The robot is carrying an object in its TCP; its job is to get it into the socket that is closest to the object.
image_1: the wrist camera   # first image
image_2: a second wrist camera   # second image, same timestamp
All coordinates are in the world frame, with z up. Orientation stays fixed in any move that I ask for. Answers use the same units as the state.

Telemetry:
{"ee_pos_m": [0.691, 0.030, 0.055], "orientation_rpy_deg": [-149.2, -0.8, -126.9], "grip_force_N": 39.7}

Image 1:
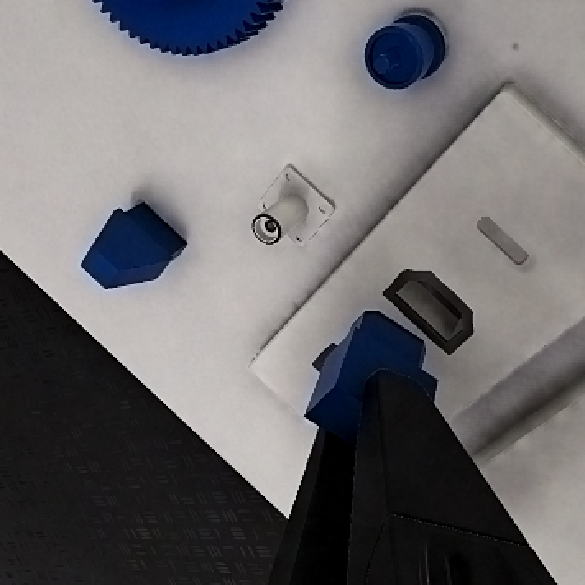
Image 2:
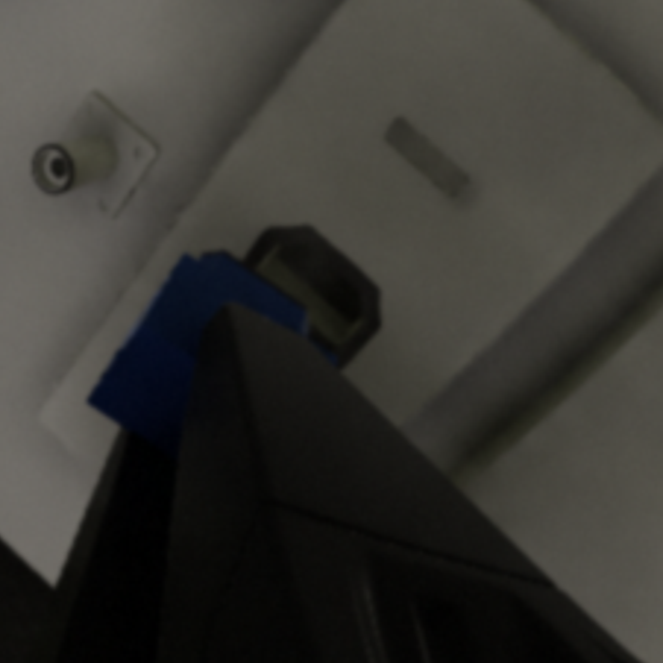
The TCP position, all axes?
[0.691, 0.030, 0.055]
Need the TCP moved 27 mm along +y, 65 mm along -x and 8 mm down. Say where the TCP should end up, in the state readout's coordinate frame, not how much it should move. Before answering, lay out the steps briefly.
Now at [0.691, 0.030, 0.055]
Move by [-0.065, 0.027, -0.008]
x: 0.691 - 0.065 = 0.626
y: 0.030 + 0.027 = 0.057
z: 0.055 - 0.008 = 0.047
Final answer: [0.626, 0.057, 0.047]
